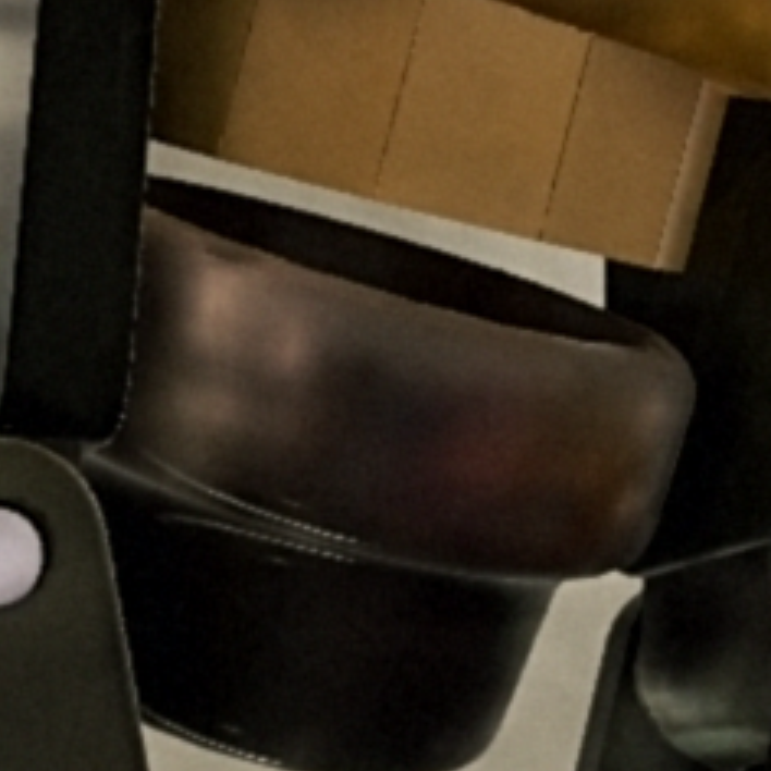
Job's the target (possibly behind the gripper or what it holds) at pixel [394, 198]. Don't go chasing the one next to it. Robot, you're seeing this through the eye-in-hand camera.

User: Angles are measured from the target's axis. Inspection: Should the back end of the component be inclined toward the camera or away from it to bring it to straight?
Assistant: The back end should be inclined 3° toward the camera.
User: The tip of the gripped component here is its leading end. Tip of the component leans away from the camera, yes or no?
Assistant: No
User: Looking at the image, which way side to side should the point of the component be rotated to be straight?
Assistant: Left
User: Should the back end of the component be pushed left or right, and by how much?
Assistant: Right, 2°
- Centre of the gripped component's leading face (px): (370, 251)
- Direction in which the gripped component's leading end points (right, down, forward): [0.28, -0.96, -0.08]
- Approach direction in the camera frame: [0.24, -0.97, -0.03]
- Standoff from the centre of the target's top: 4 mm
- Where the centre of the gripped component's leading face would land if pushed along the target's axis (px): (384, 195)
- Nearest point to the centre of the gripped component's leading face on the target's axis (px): (380, 253)
